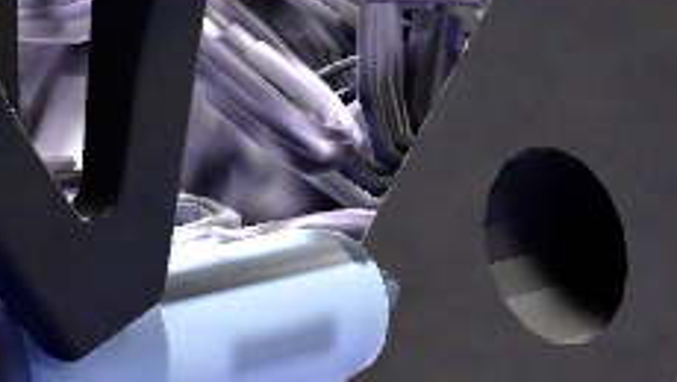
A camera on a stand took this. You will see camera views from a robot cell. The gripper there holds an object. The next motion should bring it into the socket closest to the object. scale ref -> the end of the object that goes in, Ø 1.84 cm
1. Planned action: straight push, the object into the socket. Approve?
Yes. It's lined up and straight, so guide it straight in.
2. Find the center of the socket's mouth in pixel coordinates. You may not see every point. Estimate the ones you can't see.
(554, 245)
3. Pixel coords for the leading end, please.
(393, 288)
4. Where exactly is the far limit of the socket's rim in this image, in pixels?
(488, 263)
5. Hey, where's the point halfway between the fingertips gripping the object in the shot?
(35, 312)
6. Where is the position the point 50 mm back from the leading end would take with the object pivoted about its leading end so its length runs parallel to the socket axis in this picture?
(46, 379)
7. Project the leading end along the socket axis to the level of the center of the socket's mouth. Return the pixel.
(551, 246)
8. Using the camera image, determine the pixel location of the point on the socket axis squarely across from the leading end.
(396, 287)
